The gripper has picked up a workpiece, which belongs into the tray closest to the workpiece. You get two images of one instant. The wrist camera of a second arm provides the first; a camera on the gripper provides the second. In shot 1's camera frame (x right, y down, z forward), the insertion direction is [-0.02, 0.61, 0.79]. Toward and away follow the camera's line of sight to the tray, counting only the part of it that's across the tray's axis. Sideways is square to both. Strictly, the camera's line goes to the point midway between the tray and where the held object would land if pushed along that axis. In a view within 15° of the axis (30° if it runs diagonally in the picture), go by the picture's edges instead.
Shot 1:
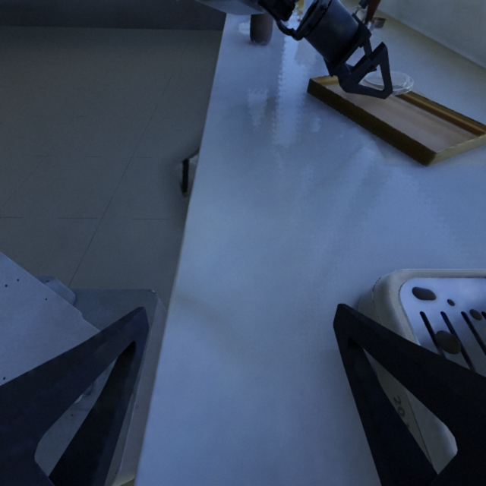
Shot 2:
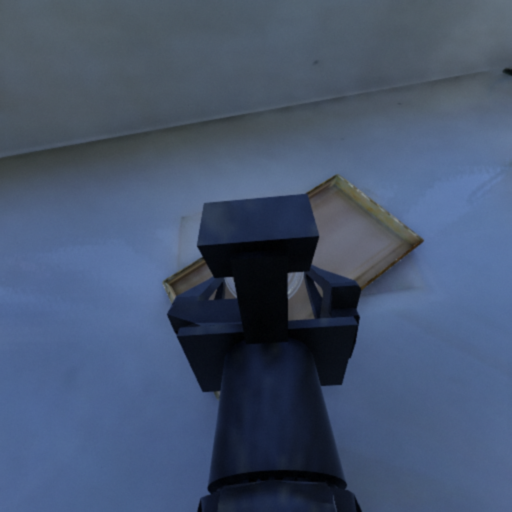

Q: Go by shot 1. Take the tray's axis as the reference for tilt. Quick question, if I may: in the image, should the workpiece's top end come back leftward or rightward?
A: It should come back 5.7° rightward.

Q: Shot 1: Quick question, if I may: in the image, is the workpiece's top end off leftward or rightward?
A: It is off 5.7° leftward.

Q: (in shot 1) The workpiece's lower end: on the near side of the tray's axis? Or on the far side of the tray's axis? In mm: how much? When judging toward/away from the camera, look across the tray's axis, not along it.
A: 27.5 mm to the far side

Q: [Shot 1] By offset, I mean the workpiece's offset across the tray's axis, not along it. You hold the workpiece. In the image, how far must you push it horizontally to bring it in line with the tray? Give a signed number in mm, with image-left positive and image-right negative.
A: -21.7 mm

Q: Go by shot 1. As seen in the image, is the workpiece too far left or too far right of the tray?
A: Too far left
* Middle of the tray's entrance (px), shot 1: (391, 101)
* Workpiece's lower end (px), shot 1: (384, 84)
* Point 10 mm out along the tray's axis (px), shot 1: (394, 95)
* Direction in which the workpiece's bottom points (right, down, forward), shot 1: [0.09, 0.62, 0.78]
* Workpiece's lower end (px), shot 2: (263, 266)
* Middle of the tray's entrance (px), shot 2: (292, 261)
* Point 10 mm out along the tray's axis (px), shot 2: (293, 257)
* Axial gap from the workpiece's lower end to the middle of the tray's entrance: 13.4 mm
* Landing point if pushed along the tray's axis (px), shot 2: (263, 270)
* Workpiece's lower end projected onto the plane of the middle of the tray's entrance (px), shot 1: (380, 93)
